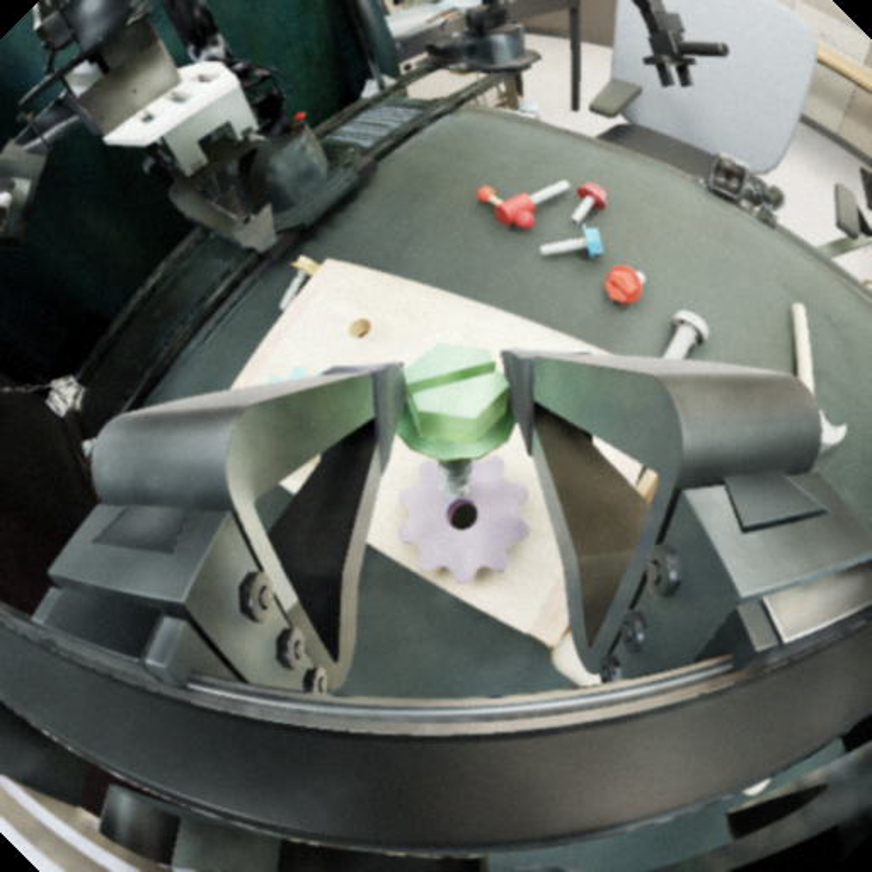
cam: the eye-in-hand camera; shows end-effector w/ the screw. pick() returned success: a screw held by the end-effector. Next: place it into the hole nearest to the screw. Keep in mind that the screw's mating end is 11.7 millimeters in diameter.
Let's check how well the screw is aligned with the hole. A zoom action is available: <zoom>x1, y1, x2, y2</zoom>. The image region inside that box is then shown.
<zoom>380, 400, 560, 580</zoom>
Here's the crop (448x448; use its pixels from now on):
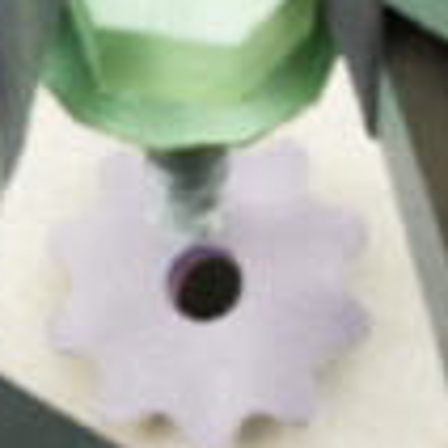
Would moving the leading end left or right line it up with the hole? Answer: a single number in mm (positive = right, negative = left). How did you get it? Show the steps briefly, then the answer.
Leading end at (182, 214), hole at (203, 283)
Gap along the axis ≈ 9.2 mm
Pushed straight in, it lands at (191, 227)
Its miss has a component of 11.8 px left
Scale that way ≈ 6.37 px/mm
Offset = 11.8 / 6.37 = 1.9 mm
Answer: +1.9
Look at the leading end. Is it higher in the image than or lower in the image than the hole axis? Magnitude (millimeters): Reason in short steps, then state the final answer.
Leading end at (182, 214), hole at (203, 283)
Gap along the axis ≈ 9.2 mm
Pushed straight in, it lands at (191, 227)
Its miss has a component of 56.0 px up in the image
Scale that way ≈ 6.29 px/mm
Offset = 56.0 / 6.29 = 8.9 mm
Answer: 8.9 mm higher
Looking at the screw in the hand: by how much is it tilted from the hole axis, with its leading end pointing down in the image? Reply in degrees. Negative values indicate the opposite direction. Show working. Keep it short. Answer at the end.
Leading end at (182, 214)
30 mm back along its center line: (182, 100)
If it were straight, that would be at (146, 160)
The difference has a component of 61.5 px up in the image
At about 7.83 px/mm, that's 61.5 / 7.83 = 7.9 mm
Its rear end leans asin(7.9 / 30) = 15° that way, so its leading end points down in the image
Answer: +15
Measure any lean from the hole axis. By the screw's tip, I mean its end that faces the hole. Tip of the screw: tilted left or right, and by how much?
Left by 8°
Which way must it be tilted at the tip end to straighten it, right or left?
right
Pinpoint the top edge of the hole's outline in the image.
(203, 245)
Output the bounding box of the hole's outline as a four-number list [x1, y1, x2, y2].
[166, 245, 242, 321]
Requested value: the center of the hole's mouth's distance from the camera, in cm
15.7 cm
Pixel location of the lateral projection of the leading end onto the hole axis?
(196, 273)
